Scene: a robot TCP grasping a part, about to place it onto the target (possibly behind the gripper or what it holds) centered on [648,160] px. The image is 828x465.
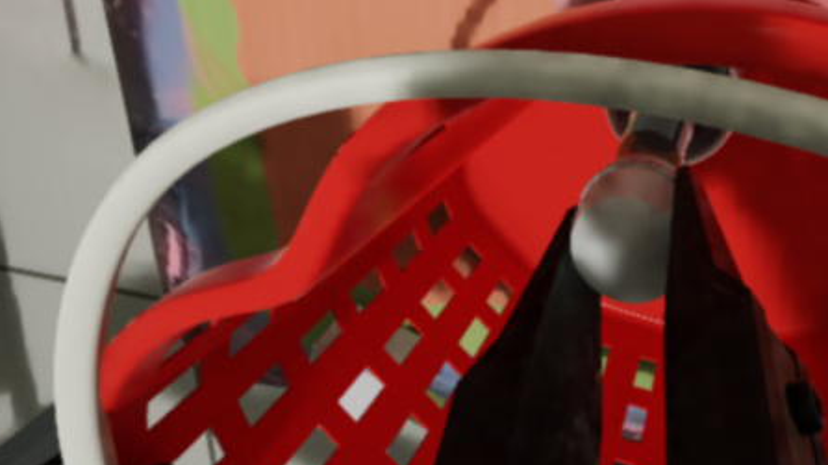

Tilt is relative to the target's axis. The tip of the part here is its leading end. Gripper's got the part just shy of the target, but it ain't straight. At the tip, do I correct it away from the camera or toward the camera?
Toward

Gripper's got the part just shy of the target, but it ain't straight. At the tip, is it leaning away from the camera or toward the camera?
Away

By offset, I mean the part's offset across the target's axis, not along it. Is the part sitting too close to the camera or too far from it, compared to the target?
Too far

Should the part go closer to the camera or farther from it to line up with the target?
Closer

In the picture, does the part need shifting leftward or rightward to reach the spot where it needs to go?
It needs shifting leftward.

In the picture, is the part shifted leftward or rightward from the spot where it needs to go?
It's shifted rightward.

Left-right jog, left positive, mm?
1.8 mm
